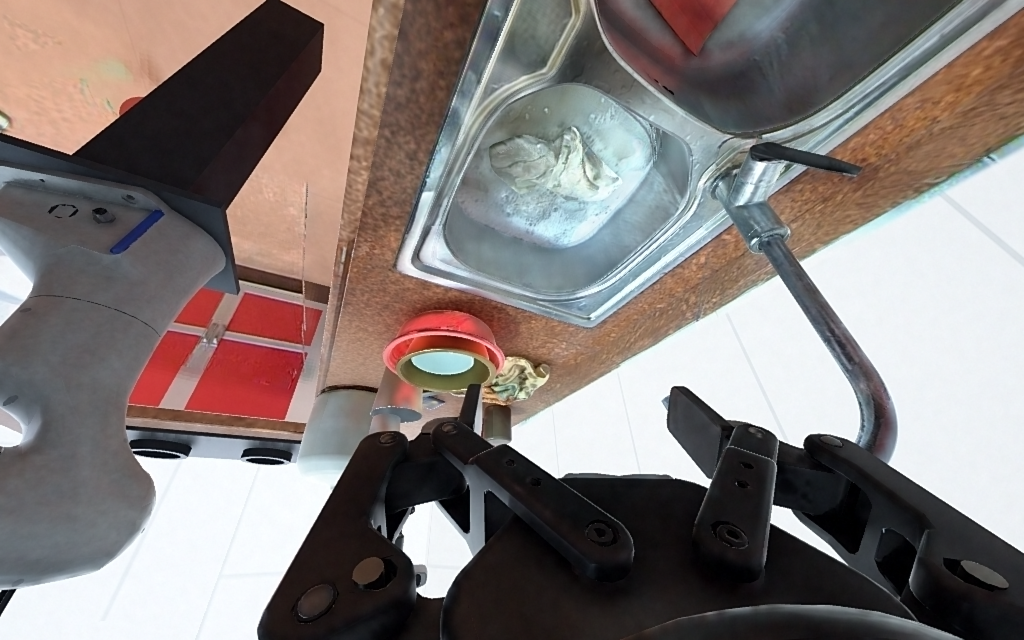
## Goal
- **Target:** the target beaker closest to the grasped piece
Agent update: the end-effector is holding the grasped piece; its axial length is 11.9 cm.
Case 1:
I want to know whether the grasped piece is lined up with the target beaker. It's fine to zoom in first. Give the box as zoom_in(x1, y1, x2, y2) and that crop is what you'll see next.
zoom_in(340, 350, 480, 490)
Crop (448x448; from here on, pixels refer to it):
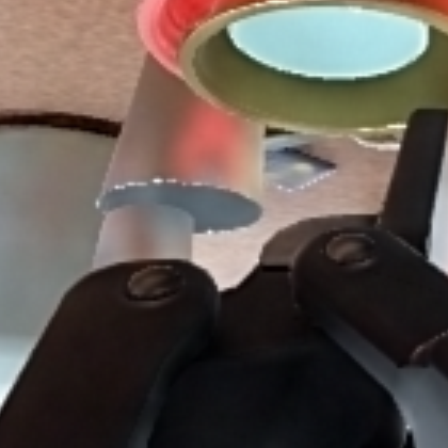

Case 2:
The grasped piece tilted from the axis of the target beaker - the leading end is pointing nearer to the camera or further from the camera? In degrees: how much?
0°
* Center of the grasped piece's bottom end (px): [150, 215]
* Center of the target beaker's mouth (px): [181, 209]
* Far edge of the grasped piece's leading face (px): [148, 227]
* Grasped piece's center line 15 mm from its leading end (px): [147, 237]
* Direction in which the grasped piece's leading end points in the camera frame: [-0.07, -0.84, 0.54]
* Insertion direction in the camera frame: [-0.03, -0.83, 0.56]
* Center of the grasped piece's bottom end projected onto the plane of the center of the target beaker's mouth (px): [151, 207]
